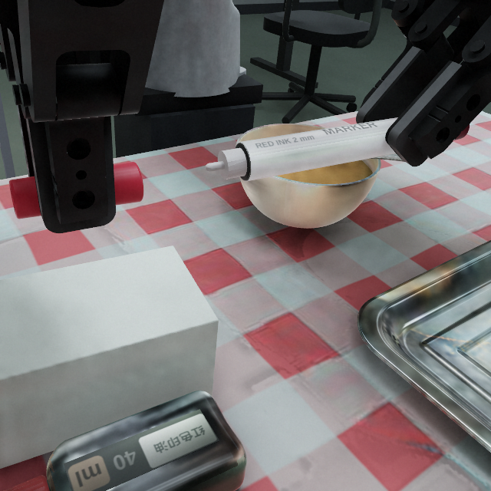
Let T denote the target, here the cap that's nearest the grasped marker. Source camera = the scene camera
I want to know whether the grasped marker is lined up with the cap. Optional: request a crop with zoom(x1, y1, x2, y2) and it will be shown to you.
zoom(60, 50, 300, 290)
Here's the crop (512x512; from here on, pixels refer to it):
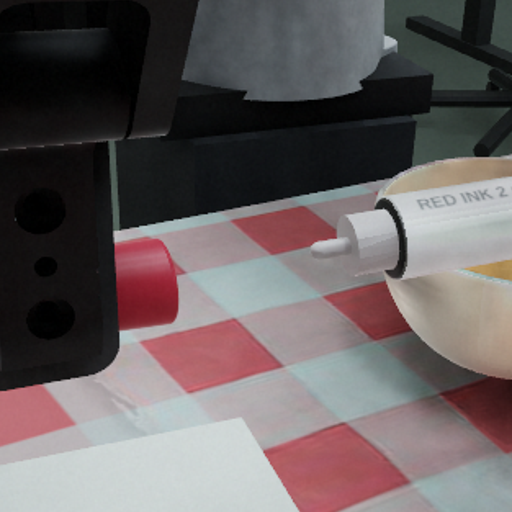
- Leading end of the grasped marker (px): (310, 252)
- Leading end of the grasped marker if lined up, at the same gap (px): (304, 261)
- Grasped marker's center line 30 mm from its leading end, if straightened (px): (461, 231)
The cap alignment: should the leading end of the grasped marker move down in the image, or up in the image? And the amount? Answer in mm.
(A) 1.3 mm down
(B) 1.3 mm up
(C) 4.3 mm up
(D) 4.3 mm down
A
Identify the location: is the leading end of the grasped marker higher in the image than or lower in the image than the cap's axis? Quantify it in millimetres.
Higher, 1.3 mm
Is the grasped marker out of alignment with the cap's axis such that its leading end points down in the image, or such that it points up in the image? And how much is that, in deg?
Down, 1 degree
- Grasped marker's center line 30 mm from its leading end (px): (467, 225)
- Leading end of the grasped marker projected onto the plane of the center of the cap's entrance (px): (170, 272)
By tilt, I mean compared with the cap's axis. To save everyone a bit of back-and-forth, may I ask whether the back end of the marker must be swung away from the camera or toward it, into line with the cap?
Away
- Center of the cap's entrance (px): (166, 281)
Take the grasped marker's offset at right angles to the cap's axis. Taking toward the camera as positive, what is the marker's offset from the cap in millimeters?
3.4 mm
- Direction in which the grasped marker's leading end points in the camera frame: [-0.91, 0.21, -0.35]
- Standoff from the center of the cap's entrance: 24.5 mm
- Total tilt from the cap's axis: 5 degrees
